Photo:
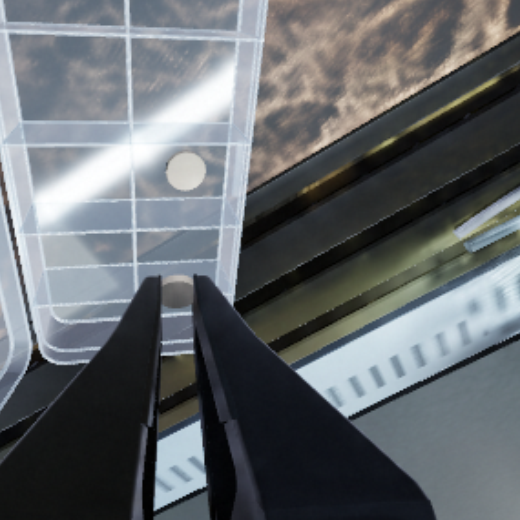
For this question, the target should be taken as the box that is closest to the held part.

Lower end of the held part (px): (176, 285)
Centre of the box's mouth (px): (187, 264)
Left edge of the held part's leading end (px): (156, 288)
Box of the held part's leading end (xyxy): [156, 271, 197, 298]
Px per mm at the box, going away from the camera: 2.7
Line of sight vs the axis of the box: 36°
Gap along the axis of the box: 6.2 mm
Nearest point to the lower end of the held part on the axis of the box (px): (190, 276)
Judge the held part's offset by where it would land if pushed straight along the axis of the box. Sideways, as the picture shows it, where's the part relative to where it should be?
Too far left
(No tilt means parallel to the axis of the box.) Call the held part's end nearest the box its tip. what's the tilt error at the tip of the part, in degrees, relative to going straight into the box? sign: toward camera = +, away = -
+11°
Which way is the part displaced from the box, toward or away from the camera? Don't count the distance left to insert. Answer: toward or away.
away
